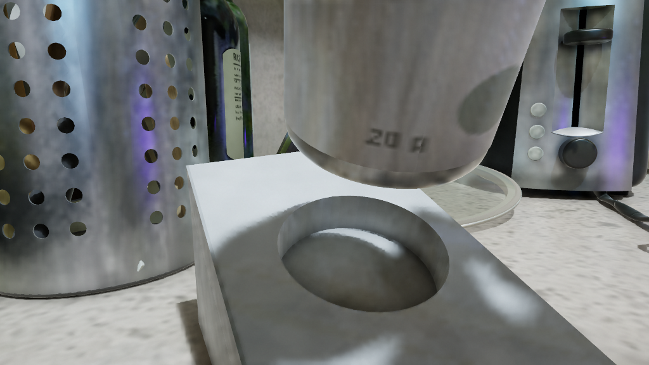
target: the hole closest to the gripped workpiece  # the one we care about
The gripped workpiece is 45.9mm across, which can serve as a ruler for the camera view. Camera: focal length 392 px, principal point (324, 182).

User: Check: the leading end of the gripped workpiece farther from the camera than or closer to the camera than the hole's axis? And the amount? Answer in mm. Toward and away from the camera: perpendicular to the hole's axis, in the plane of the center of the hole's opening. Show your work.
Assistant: Leading end at (382, 135), hole at (362, 243)
Gap along the axis ≈ 32.7 mm
Pushed straight in, it lands at (363, 243)
Its miss has a component of 0.2 px farther from the camera
Scale that way ≈ 2.33 px/mm
Offset = 0.2 / 2.33 = 0.1 mm
Answer: Farther, 0.1 mm
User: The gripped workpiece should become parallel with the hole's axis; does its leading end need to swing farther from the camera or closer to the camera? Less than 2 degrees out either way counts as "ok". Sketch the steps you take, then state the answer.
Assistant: If it were straight, the gripped workpiece would be seen about 66° from end-on
It's seen about 61° from end-on
Its back end leans 66 - 61 = 5° closer to the camera, so its leading end points farther from the camera
Answer: Closer
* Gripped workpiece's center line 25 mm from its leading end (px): (402, 24)
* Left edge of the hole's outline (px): (281, 227)
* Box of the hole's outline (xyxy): [277, 195, 449, 312]
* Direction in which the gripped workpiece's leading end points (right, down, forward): [-0.06, 0.79, 0.60]
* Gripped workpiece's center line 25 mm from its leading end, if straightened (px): (403, 21)
